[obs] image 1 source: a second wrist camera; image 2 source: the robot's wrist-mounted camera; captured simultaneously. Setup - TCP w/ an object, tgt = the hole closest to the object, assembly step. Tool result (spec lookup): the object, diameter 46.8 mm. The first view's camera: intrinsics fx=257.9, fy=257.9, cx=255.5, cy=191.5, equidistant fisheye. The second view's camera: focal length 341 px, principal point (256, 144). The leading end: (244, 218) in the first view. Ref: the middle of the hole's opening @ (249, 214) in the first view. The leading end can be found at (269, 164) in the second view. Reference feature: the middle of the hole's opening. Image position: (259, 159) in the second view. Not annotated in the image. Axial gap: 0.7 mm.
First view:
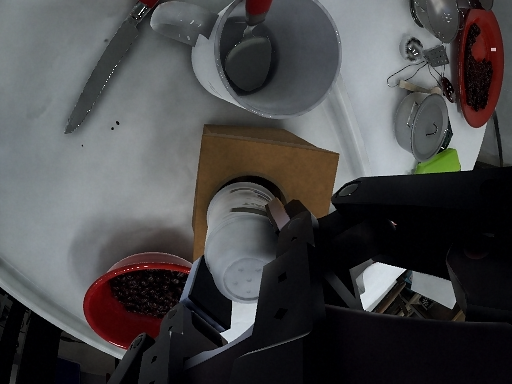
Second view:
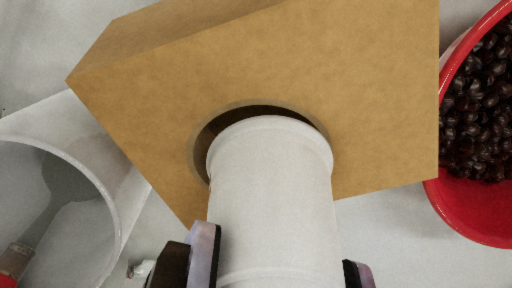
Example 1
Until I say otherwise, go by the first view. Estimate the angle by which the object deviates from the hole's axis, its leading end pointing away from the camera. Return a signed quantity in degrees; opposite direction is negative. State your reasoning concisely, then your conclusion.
If it were straight, the object would be seen about 20° from end-on
It's seen about 19° from end-on
Its rear end leans 20 - 19 = 1° nearer to the camera, so its leading end points further from the camera
So: 1
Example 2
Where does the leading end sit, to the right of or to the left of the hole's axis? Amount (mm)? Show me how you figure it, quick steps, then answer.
Leading end at (244, 218), hole at (249, 214)
Gap along the axis ≈ 0.7 mm
Pushed straight in, it lands at (244, 217)
Its miss has a component of 5.5 px to the left
Scale that way ≈ 1.59 px/mm
Offset = 5.5 / 1.59 = 3.5 mm
So: 3.5 mm left
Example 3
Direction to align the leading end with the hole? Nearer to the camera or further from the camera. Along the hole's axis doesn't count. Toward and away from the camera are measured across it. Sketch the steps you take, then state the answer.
The first view: leading end at (244, 218), hole at (249, 214)
The second view: leading end at (269, 164), hole at (259, 159)
Let g be the gap along the axis, d the offset away from the first view's camera, and s the offset to the right in the first view
s ≈ -3.5 mm
In the first view it looks 2.2 mm out along the axis: 0.33 g + 0.94 d + 0.03 s = 2.2
In the second view it looks 1.9 mm out along the axis: 0.69 g - 0.34 d - 0.64 s = 1.9
Solving: g = 0.6 mm, d = 2.2 mm
So: Nearer
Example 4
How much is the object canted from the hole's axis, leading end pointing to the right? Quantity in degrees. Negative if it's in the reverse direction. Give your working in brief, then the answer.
Leading end at (244, 218)
50 mm back along its center line: (247, 253)
If it were straight, that would be at (245, 256)
The difference has a component of 1.3 px to the right
At about 2.23 px/mm, that's 1.3 / 2.23 = 0.6 mm
Its rear end leans asin(0.6 / 50) = 1° that way, so its leading end points to the left
So: -1
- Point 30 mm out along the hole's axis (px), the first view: (251, 232)
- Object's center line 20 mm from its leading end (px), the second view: (270, 206)
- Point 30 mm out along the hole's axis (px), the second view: (261, 227)
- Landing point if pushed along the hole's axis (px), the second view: (269, 163)
